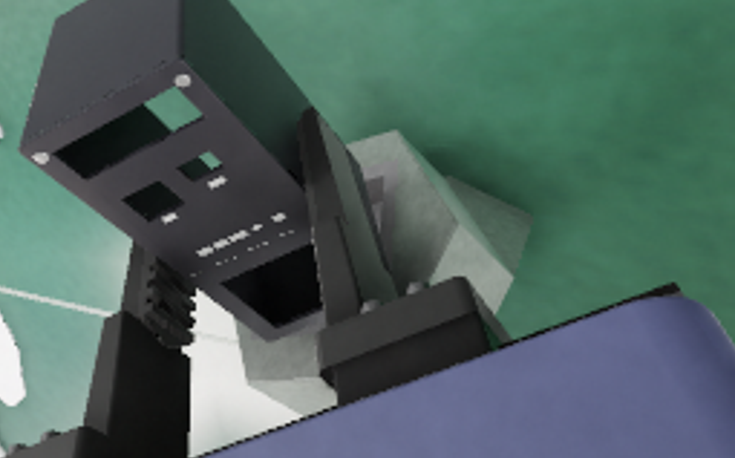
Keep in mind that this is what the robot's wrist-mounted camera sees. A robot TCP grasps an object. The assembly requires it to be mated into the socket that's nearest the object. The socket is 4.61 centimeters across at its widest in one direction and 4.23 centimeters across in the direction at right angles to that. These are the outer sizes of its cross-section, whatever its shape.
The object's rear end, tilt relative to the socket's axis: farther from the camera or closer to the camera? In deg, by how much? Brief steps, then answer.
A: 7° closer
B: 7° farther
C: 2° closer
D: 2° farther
Leading end at (318, 249)
50 mm back along its center line: (225, 156)
If it were straight, that would be at (203, 159)
The difference has a component of 12.7 px closer to the camera
At about 2.04 px/mm, that's 12.7 / 2.04 = 6.2 mm
Its rear end leans asin(6.2 / 50) = 7° that way, so its leading end points farther from the camera
Answer: A

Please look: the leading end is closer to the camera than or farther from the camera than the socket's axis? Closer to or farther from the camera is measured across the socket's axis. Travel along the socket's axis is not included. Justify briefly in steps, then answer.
Leading end at (318, 249), socket at (325, 247)
Gap along the axis ≈ 19.4 mm
Pushed straight in, it lands at (355, 278)
Its miss has a component of 42.0 px closer to the camera
Scale that way ≈ 2.29 px/mm
Offset = 42.0 / 2.29 = 18.3 mm
Answer: Closer

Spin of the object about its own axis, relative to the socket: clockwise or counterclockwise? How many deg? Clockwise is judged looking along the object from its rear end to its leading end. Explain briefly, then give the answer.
Across its leading end, its midline runs from (261, 274) to (377, 223)
Matched to the socket, that would run from (262, 254) to (379, 243)
So it's rolled about 19° counterclockwise
Answer: 19° counterclockwise

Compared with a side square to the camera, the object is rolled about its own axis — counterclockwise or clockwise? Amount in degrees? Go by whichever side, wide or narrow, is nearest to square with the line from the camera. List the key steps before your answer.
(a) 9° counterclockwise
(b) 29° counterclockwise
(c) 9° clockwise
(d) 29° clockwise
Across its leading end, its midline runs from (261, 274) to (377, 223)
Square to the camera, that would run from (271, 300) to (363, 200)
So it's rolled about 29° clockwise
Answer: d

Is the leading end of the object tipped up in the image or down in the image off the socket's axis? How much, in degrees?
5° down

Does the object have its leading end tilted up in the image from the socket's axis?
No

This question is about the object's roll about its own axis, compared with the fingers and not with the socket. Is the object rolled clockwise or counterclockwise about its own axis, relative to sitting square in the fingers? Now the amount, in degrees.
0°

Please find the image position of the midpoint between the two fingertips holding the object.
(240, 170)
